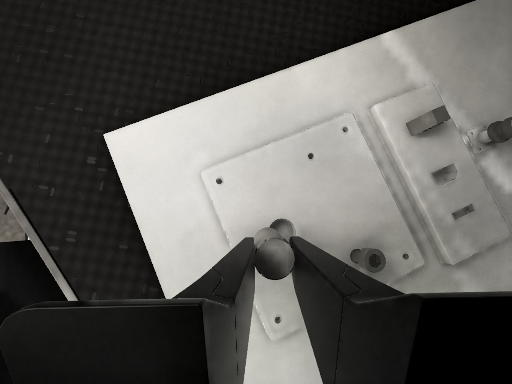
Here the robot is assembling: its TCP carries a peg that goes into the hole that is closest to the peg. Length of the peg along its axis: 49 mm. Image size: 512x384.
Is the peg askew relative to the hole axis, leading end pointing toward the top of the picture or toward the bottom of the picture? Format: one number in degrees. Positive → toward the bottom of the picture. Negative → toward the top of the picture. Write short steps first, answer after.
Leading end at [267, 241]
30 mm back along its center line: [271, 250]
If it were straight, that would be at [275, 245]
The difference has a component of 4.4 px toward the bottom of the picture
At about 2.22 px/mm, that's 4.4 / 2.22 = 2.0 mm
Its back end leans asin(2.0 / 30) = 4° that way, so its leading end points toward the top of the picture
Answer: -4

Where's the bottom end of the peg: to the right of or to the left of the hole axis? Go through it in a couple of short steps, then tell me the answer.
Leading end at [267, 241], hole at [282, 232]
Gap along the axis ≈ 8.1 mm
Pushed straight in, it lands at [265, 240]
Its miss has a component of 16.6 px to the left
Scale that way ≈ 1.61 px/mm
Offset = 16.6 / 1.61 = 10.3 mm
Answer: left

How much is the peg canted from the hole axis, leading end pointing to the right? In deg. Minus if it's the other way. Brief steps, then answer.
Leading end at [267, 241]
30 mm back along its center line: [271, 250]
If it were straight, that would be at [275, 245]
The difference has a component of 4.3 px to the left
At about 2.16 px/mm, that's 4.3 / 2.16 = 2.0 mm
Its back end leans asin(2.0 / 30) = 4° that way, so its leading end points to the right
Answer: 4

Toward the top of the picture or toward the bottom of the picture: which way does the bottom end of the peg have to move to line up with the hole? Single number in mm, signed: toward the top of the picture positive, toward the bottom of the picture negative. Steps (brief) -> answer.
Leading end at [267, 241], hole at [282, 232]
Gap along the axis ≈ 8.1 mm
Pushed straight in, it lands at [265, 240]
Its miss has a component of 7.6 px toward the bottom of the picture
Scale that way ≈ 1.65 px/mm
Offset = 7.6 / 1.65 = 4.6 mm
Answer: 4.6

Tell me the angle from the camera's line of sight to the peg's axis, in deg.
8

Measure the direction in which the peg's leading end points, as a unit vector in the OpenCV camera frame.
[-0.01, 0.06, 1.00]

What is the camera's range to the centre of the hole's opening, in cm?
15.5 cm

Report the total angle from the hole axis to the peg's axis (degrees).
5
